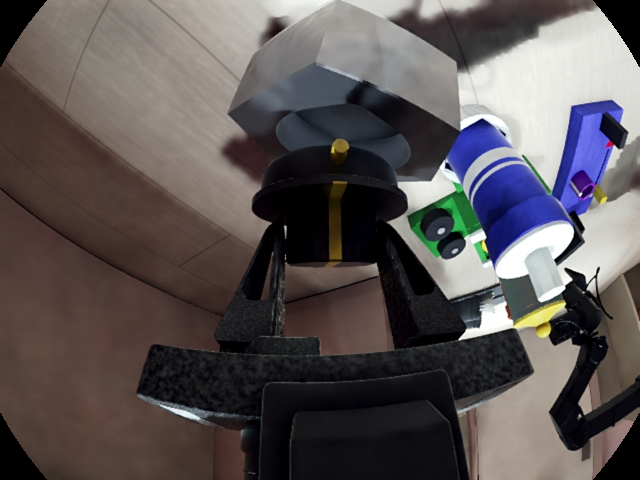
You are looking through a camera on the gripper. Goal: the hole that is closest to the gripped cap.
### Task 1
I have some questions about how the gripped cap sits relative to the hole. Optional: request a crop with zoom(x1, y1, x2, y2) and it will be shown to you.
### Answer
zoom(210, 50, 500, 340)
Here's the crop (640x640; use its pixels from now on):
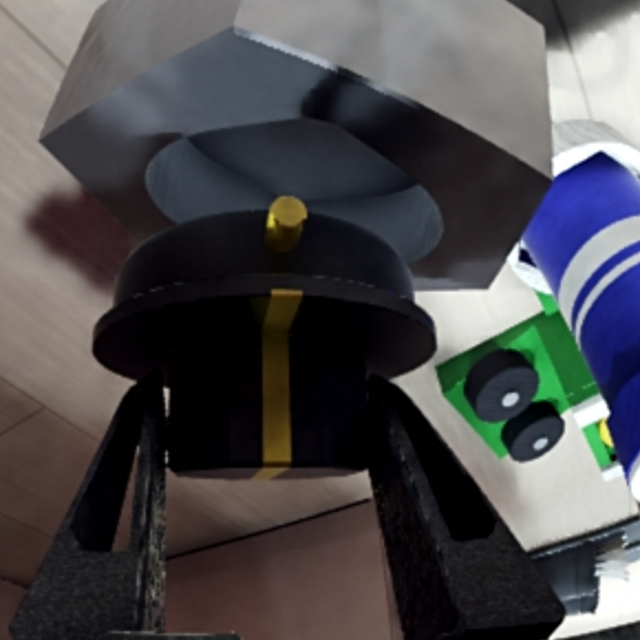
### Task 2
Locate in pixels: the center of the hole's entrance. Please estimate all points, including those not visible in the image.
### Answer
(291, 213)
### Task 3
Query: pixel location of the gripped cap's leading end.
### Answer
(263, 280)
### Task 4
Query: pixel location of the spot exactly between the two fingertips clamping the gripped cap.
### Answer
(264, 391)
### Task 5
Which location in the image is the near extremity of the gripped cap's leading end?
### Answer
(272, 206)
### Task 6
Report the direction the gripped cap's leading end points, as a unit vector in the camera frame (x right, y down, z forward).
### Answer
[0.00, -0.99, 0.16]
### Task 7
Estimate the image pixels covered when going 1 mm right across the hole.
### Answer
3.8
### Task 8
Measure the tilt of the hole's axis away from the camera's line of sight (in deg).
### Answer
64
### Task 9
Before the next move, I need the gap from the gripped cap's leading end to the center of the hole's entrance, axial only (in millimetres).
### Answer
23.1
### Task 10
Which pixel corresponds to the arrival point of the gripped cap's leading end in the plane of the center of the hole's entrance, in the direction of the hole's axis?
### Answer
(281, 196)
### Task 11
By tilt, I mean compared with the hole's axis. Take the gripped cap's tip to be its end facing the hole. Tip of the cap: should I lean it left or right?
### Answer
Right.
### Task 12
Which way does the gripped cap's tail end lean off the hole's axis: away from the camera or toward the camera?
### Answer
Toward
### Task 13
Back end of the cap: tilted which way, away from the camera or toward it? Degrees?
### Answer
Toward the camera, 6°
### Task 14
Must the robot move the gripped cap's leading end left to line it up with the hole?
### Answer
No
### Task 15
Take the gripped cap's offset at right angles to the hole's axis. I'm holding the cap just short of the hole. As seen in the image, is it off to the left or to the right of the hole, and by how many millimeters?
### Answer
To the left, 3.6 mm
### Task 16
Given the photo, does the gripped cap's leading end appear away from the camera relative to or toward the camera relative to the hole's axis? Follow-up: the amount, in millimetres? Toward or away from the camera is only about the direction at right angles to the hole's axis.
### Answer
8.9 mm toward
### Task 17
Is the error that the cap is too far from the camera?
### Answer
No
